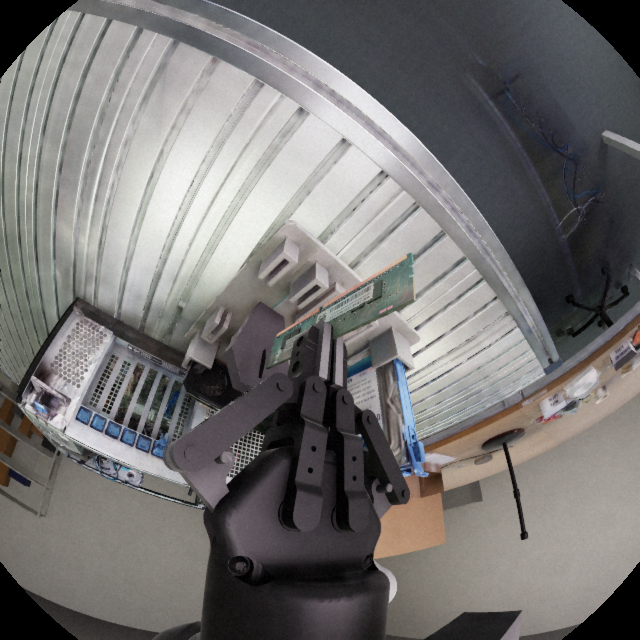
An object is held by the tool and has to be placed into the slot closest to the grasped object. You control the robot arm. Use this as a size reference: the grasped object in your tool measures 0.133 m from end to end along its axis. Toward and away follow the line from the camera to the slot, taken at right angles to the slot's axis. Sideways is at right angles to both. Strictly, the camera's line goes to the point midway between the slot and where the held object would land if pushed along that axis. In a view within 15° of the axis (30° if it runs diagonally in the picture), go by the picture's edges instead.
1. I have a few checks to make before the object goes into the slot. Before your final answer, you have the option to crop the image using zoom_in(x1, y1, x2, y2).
zoom_in(230, 250, 390, 410)
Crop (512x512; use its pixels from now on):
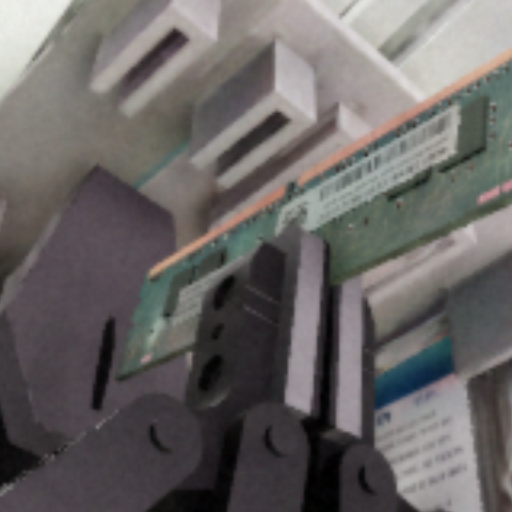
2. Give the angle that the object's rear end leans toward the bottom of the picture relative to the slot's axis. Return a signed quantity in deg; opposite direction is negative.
4
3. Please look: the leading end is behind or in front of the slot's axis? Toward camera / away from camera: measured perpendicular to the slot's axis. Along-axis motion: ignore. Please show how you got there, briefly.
Leading end at (132, 325), slot at (104, 361)
Gap along the axis ≈ 25.9 mm
Pushed straight in, it lands at (75, 367)
Its miss has a component of 27.3 px toward the viewer
Scale that way ≈ 2.65 px/mm
Offset = 27.3 / 2.65 = 10.3 mm
Answer: in front
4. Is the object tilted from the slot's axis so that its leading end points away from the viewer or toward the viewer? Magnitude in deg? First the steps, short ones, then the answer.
If it were straight, the object would be seen about 47° from end-on
It's seen about 32° from end-on
Its rear end leans 47 - 32 = 15° toward the viewer, so its leading end points away from the viewer
Answer: 15° away
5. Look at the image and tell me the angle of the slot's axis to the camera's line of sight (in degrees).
44
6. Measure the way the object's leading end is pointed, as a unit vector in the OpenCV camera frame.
[-0.61, 0.34, 0.71]
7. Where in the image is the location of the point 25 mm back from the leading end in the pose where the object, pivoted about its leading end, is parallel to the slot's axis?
(197, 278)
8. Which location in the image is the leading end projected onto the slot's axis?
(162, 321)
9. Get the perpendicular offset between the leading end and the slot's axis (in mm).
10.9
